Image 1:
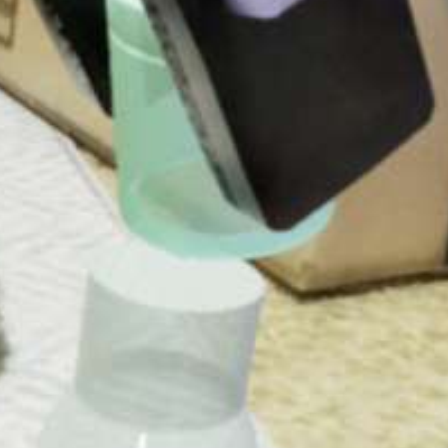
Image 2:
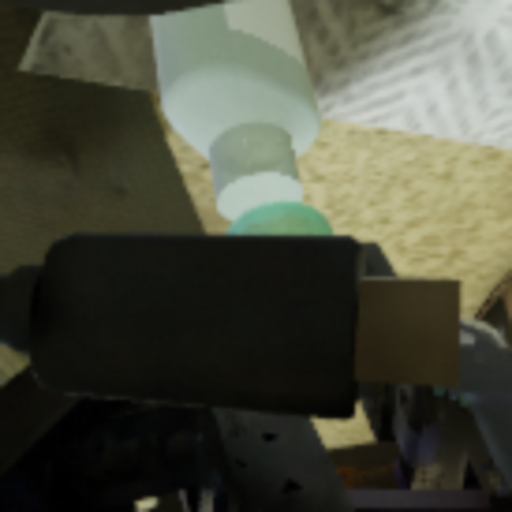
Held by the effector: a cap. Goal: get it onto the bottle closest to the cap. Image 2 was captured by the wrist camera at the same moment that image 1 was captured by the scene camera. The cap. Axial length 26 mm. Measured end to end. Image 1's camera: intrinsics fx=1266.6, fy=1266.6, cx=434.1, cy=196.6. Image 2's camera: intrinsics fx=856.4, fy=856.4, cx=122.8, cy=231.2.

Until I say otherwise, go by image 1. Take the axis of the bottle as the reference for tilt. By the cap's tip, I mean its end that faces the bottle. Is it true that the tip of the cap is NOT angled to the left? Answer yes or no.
yes
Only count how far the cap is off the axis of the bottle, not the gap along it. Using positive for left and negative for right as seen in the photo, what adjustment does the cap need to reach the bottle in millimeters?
+3.8 mm
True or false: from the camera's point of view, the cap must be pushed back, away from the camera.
False
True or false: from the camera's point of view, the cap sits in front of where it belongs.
False
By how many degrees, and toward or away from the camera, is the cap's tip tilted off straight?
12 degrees, away from the camera.
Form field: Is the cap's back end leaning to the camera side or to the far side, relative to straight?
The back end leans 12° to the camera side.
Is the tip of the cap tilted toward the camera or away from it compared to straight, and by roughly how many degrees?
Away from the camera, 12°
